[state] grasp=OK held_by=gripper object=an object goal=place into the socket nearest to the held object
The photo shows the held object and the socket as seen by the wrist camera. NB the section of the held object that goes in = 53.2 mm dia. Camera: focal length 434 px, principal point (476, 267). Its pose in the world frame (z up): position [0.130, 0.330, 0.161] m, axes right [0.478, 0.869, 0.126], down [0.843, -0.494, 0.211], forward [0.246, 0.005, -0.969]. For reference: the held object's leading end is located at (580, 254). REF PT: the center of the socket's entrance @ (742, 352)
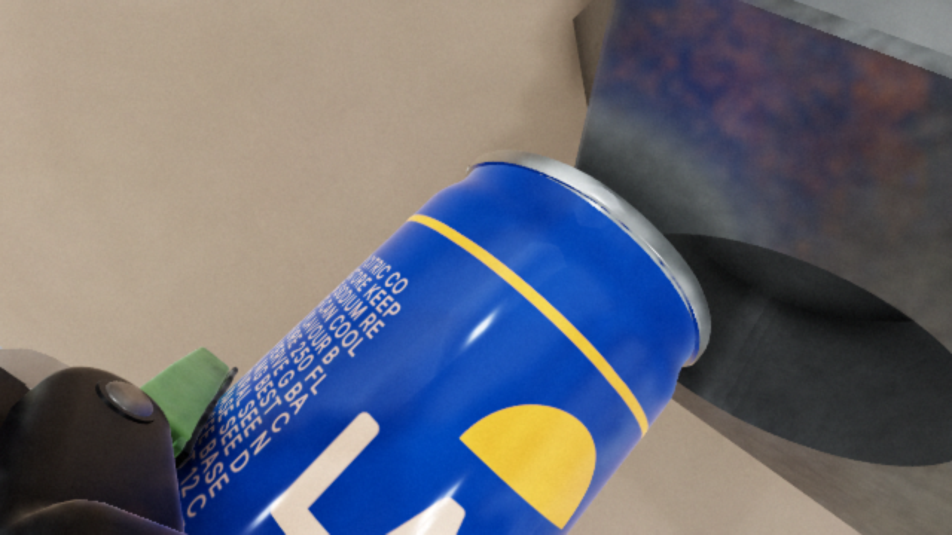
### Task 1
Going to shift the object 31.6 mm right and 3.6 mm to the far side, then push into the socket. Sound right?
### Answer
Not yet. Tilt the object's rear end 4 deg right and 5 deg to the near side, pivoting on its leading end. Then make that move, and guide it straight in.
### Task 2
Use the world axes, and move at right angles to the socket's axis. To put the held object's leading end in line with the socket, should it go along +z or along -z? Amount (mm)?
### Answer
+z, 15.0 mm
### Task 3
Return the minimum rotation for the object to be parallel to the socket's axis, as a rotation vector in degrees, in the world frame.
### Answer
[-6, -1, 0]
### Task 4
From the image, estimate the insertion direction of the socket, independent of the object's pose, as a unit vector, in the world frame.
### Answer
[-0.21, 0.91, -0.37]
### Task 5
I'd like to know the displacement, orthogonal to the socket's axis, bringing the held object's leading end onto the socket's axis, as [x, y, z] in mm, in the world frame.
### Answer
[25.4, 12.0, 15.0]
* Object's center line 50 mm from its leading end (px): (388, 467)
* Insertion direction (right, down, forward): [0.64, -0.70, 0.31]
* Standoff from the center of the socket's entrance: 2.3 mm
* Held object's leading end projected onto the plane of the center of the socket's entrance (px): (587, 246)
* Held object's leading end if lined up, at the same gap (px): (736, 363)
